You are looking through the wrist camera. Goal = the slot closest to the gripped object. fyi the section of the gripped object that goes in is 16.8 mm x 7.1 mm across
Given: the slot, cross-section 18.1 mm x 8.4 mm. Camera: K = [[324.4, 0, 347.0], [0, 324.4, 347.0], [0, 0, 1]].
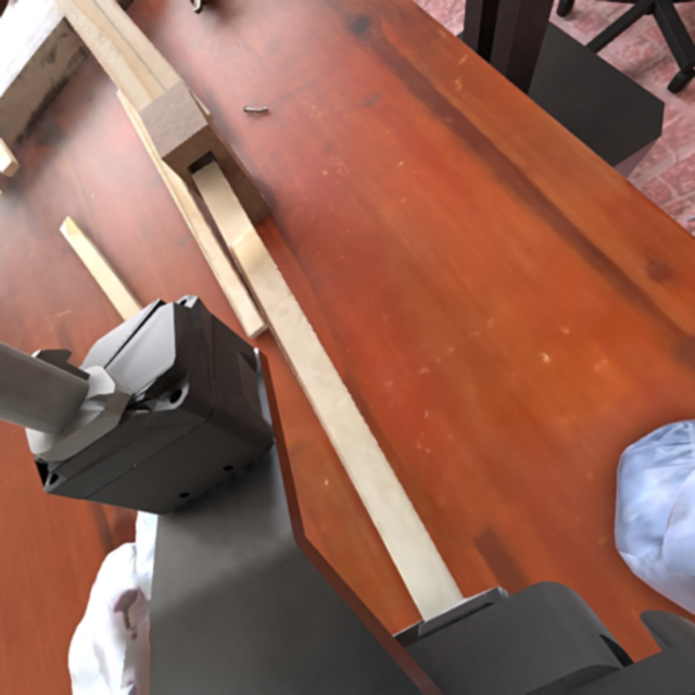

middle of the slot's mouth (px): (202, 164)
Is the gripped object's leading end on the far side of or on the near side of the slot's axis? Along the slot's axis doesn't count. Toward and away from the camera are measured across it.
far side
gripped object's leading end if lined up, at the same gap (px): (203, 165)
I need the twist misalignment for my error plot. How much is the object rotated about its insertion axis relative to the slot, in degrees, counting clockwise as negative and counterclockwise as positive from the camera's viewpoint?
-6°
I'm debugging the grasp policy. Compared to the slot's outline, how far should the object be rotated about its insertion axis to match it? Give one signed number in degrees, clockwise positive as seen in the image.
-6°
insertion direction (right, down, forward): [-0.49, -0.82, 0.31]
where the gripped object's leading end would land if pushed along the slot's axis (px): (205, 170)
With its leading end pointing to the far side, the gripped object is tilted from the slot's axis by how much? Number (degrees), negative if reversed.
-1
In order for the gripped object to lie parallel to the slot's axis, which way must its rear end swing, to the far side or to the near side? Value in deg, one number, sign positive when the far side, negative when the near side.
-1
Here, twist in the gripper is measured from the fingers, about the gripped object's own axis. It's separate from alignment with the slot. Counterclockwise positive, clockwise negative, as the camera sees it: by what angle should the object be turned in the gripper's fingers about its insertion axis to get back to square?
8°
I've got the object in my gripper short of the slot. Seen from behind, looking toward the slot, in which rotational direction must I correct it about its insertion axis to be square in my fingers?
Counter-clockwise
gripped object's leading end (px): (205, 171)
